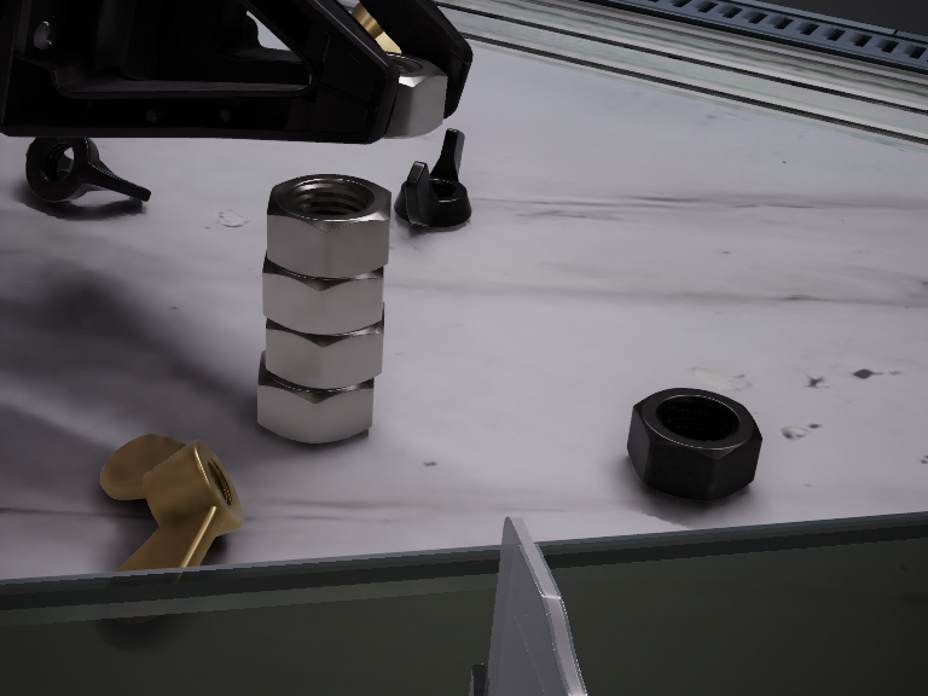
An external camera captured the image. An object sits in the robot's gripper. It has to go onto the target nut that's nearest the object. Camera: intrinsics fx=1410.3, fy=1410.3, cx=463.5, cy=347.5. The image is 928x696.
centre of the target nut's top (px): (332, 195)
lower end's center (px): (374, 123)
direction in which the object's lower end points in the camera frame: [-0.11, 0.91, 0.40]
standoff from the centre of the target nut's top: 10.9 mm
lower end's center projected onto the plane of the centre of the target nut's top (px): (372, 174)
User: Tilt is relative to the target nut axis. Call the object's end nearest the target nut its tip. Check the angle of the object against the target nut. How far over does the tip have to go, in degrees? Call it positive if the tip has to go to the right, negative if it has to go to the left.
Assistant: +2.5°
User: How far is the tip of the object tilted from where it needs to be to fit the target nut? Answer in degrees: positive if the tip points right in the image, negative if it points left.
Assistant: -2.5°
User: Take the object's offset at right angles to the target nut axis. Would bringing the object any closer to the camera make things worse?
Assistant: No
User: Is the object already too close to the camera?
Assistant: No
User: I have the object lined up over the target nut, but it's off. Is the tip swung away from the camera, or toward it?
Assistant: Toward the camera.
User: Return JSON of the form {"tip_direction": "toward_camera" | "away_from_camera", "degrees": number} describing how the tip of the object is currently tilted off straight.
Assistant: {"tip_direction": "toward_camera", "degrees": 6.1}
